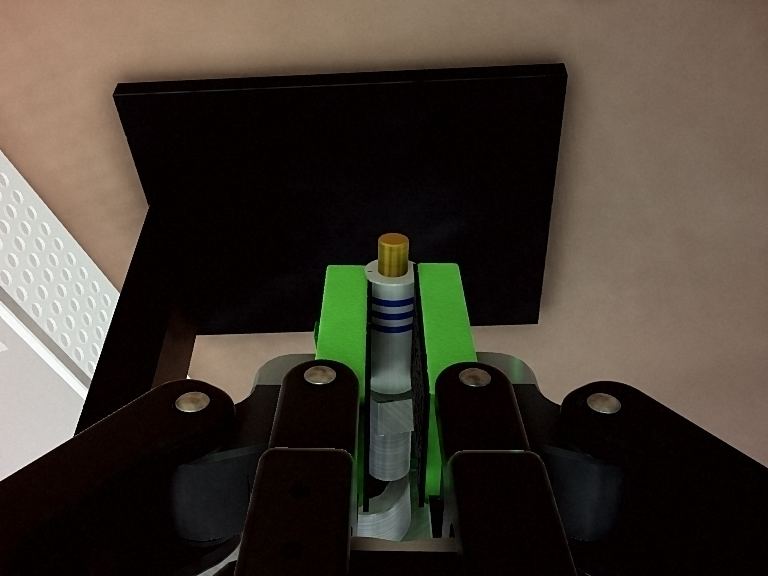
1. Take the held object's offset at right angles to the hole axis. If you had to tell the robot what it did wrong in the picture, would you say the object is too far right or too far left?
I'd say it's too far right.
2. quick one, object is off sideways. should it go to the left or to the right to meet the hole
to the left
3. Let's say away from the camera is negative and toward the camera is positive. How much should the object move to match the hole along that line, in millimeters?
-1 mm
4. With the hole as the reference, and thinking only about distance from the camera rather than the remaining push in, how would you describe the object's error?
Closer to the camera than the target
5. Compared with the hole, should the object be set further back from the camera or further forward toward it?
Further back
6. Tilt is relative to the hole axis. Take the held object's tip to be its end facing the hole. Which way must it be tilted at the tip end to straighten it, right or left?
right
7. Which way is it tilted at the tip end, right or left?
left
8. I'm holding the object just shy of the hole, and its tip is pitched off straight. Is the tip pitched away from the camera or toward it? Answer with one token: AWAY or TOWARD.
TOWARD
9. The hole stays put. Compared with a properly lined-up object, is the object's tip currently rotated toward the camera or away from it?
The tip is rotated 14° toward the camera.
